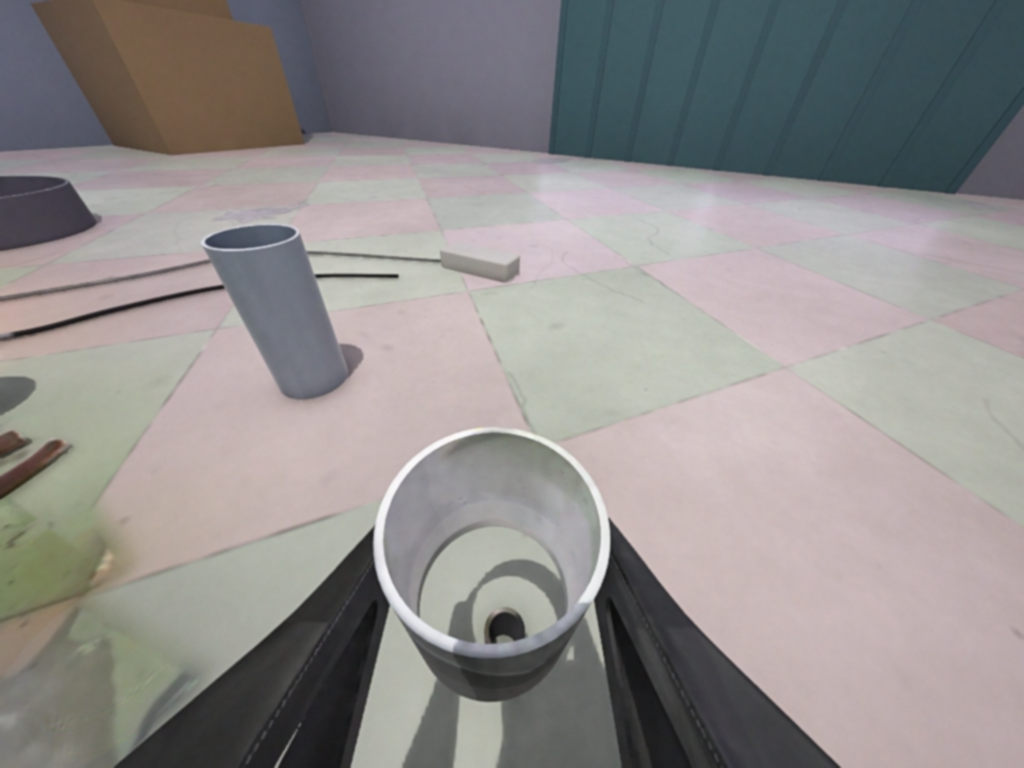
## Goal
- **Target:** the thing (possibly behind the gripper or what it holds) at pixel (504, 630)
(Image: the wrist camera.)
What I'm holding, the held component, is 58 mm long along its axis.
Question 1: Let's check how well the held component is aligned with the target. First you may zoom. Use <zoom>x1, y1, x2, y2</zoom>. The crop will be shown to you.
<zoom>300, 448, 620, 768</zoom>
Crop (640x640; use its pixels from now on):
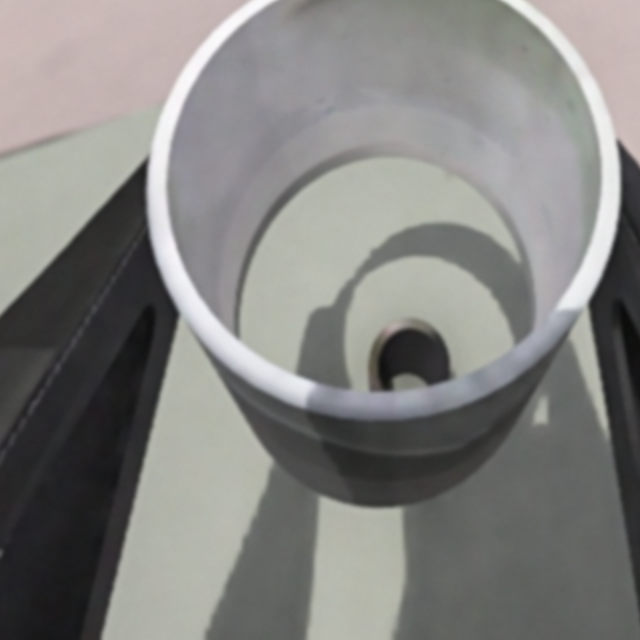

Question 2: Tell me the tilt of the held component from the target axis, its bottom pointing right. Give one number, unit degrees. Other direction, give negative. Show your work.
Bottom at [386, 297]
50 mm back along its center line: [387, 162]
If it were straight, that would be at [385, 153]
The difference has a component of 2.2 px right
At about 7.92 px/mm, that's 2.2 / 7.92 = 0.3 mm
Its upper end leans asin(0.3 / 50) = 0° that way
Answer: 0

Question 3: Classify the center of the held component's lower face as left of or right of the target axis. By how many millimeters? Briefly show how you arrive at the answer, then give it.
Bottom at [386, 297], target at [409, 364]
Gap along the axis ≈ 44.6 mm
Pushed straight on, it lands at [387, 373]
Its miss has a component of 22.0 px left
Scale that way ≈ 4.61 px/mm
Offset = 22.0 / 4.61 = 4.8 mm
Answer: left, 4.8 mm

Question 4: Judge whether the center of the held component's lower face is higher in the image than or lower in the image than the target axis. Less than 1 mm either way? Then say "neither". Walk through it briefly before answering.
Bottom at [386, 297], target at [409, 364]
Gap along the axis ≈ 44.6 mm
Pushed straight on, it lands at [387, 373]
Its miss has a component of 9.4 px down in the image
Scale that way ≈ 5.53 px/mm
Offset = 9.4 / 5.53 = 1.7 mm
Answer: lower

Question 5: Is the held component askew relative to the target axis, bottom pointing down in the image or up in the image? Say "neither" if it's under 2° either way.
neither

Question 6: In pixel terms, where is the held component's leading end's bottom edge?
[378, 508]

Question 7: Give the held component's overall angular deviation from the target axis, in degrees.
1°
